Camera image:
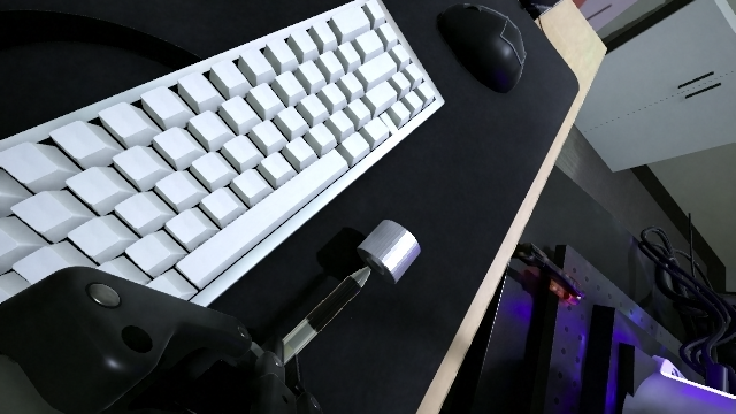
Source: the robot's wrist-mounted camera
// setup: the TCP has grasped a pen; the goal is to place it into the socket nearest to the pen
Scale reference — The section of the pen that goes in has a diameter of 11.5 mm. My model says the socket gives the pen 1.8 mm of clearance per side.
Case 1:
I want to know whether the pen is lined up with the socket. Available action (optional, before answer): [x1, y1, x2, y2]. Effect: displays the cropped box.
[320, 210, 440, 330]
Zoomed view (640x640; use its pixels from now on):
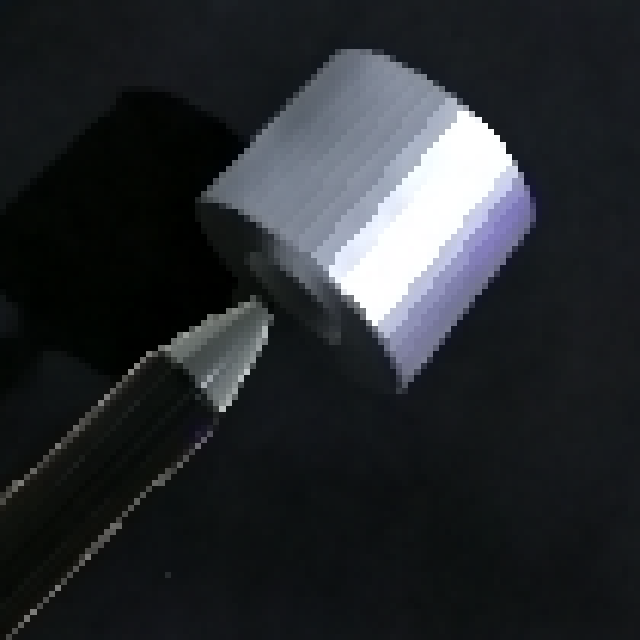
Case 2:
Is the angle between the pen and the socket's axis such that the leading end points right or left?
right
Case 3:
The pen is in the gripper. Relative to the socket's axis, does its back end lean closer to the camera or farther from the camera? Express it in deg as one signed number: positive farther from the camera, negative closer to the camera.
+2
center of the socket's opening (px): (293, 297)
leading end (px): (272, 299)
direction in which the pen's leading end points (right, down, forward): [0.71, -0.61, 0.35]
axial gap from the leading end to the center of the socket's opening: 2.1 mm
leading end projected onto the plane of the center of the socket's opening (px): (283, 287)
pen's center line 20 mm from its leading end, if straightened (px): (157, 431)
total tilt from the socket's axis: 4°
